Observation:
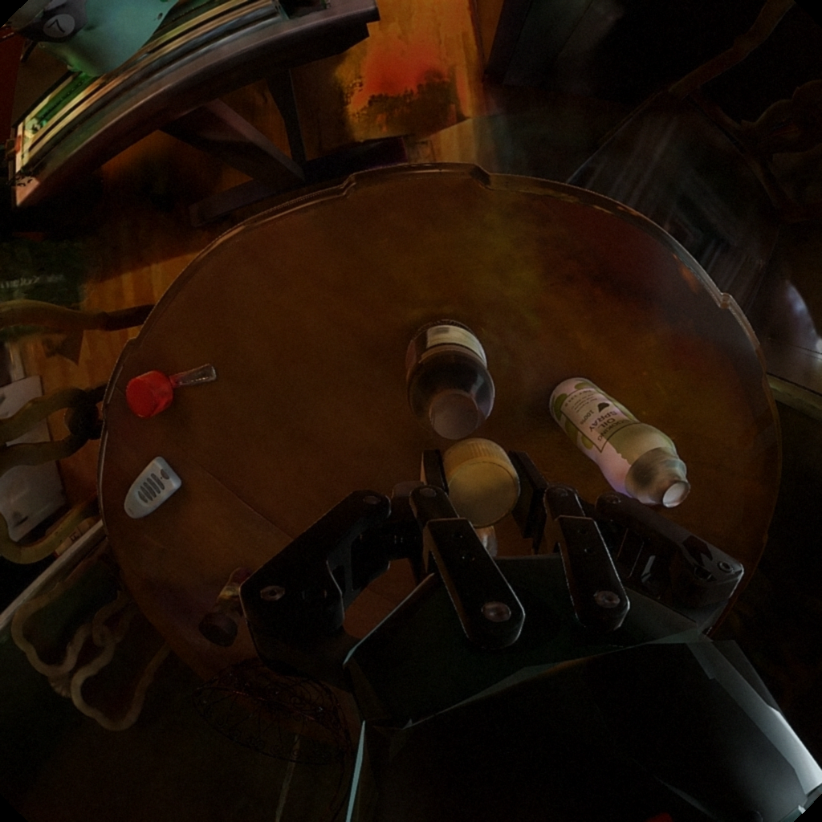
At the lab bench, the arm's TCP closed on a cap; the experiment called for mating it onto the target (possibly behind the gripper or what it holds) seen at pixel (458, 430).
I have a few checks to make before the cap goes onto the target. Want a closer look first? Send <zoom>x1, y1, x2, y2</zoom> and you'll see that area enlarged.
<zoom>360, 340, 550, 530</zoom>
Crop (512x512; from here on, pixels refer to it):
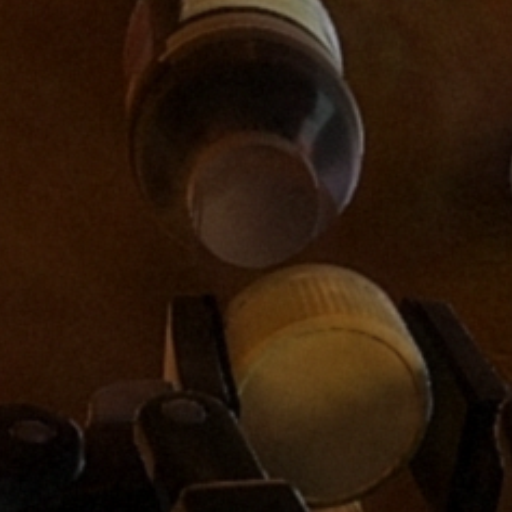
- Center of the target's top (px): [265, 242]
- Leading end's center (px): [306, 361]
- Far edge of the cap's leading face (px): [323, 449]
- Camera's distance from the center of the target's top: 18.6 cm
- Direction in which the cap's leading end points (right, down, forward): [0.00, -0.27, 0.96]
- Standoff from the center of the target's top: 23.7 mm
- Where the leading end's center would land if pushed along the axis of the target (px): [293, 300]
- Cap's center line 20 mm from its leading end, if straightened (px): [320, 426]
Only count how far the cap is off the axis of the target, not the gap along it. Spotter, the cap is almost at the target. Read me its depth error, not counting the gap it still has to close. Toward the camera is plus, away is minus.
-12.2 mm
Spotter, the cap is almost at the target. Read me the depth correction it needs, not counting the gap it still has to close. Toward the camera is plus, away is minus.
+12.2 mm
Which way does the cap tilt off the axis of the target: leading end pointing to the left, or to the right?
Left
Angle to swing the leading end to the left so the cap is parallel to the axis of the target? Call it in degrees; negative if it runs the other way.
-3
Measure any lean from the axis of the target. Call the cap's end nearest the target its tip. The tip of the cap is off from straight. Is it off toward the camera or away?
away
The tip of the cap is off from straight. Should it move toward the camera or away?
toward
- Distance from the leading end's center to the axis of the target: 12.6 mm
